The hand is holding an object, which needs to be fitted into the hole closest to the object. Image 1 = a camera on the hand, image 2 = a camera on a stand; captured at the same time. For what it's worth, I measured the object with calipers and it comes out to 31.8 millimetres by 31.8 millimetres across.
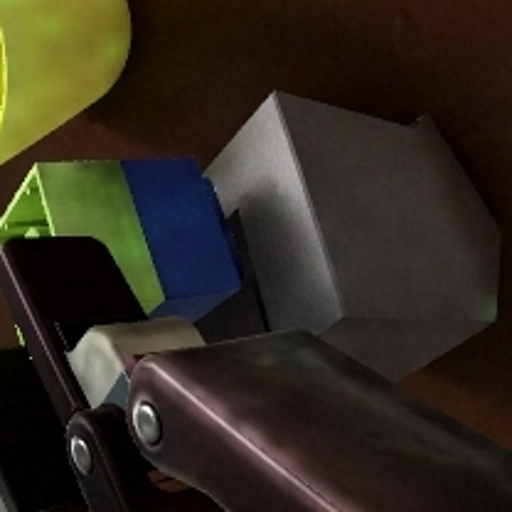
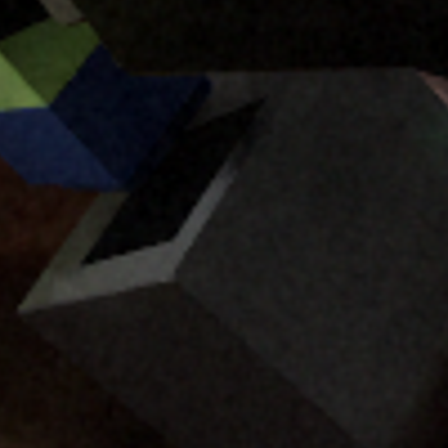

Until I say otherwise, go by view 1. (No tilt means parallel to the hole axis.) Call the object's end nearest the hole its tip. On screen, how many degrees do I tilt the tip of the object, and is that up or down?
10.9°, down
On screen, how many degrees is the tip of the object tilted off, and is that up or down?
10.9°, up
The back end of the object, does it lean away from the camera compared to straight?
No
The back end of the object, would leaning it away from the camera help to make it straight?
Yes
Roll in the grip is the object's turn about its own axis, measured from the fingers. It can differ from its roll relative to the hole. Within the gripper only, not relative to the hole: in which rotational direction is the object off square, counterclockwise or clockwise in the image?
Clockwise
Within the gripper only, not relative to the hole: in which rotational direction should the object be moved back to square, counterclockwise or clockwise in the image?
Counterclockwise
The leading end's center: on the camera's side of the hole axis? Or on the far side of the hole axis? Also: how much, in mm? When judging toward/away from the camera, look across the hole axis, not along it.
camera's side, 1.7 mm
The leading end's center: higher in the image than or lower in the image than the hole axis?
higher
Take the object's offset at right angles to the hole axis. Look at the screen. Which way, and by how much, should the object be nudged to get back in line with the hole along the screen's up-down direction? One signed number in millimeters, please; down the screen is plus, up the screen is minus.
+12.1 mm
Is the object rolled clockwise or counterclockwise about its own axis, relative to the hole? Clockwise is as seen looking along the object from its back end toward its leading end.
clockwise
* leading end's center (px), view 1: (199, 248)
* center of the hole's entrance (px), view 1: (217, 301)
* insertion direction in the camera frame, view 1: [0.82, 0.12, 0.56]
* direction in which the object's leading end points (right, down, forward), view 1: [0.78, -0.07, 0.62]
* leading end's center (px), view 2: (137, 137)
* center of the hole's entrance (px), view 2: (170, 183)
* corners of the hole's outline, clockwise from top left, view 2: (168, 138), (269, 94), (173, 240), (77, 267)
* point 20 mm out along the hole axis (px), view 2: (88, 105)
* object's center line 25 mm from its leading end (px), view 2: (50, 40)
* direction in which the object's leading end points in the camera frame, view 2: [0.55, 0.66, 0.51]
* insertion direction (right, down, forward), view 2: [0.67, 0.66, 0.34]
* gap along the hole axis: 7.1 mm
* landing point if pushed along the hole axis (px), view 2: (164, 163)
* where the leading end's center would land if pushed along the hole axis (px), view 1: (225, 251)
